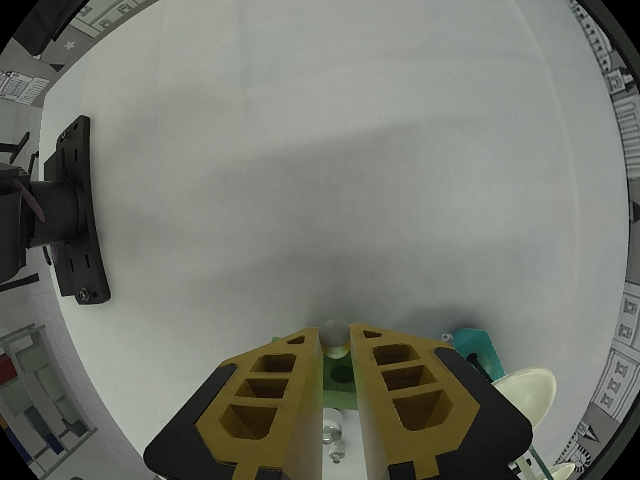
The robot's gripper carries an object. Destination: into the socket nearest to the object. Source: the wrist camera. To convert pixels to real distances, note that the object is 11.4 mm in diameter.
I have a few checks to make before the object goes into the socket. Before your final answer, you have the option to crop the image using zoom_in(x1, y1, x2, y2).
zoom_in(300, 310, 400, 410)
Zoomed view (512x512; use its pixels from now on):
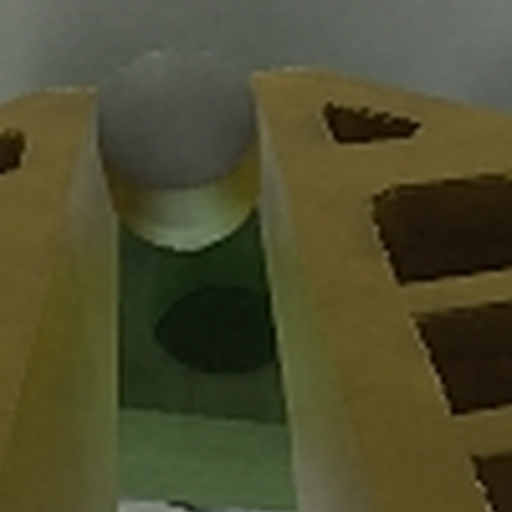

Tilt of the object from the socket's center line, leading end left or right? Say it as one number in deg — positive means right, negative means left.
+3

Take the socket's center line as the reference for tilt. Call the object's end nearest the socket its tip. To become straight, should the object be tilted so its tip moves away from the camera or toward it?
It should be tilted so its tip moves toward the camera.

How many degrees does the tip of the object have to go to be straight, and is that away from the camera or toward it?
2°, toward the camera

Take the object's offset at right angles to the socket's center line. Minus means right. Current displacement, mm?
3.0 mm

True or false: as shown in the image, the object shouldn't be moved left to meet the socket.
True

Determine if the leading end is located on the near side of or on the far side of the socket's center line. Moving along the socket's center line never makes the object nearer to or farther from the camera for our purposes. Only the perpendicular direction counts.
far side

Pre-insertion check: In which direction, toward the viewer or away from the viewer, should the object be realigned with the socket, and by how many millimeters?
Toward the viewer, 3.0 mm

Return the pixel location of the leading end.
[190, 226]

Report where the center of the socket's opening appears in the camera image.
[225, 303]

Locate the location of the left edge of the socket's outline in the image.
[145, 302]

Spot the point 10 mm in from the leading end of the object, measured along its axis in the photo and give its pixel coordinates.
[183, 172]

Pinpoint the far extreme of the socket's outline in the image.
[226, 234]

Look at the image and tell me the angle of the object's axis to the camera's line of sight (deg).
24

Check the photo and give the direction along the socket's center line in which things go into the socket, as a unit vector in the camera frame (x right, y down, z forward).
[0.06, 0.79, 0.62]

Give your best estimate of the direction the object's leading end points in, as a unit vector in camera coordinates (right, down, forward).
[0.11, 0.76, 0.64]

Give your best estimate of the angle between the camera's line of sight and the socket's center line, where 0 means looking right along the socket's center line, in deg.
23

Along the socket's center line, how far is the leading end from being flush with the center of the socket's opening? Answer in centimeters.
0.91 cm

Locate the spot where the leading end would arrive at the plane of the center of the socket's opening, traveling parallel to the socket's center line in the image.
[191, 271]

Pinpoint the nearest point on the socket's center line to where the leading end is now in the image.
[227, 259]
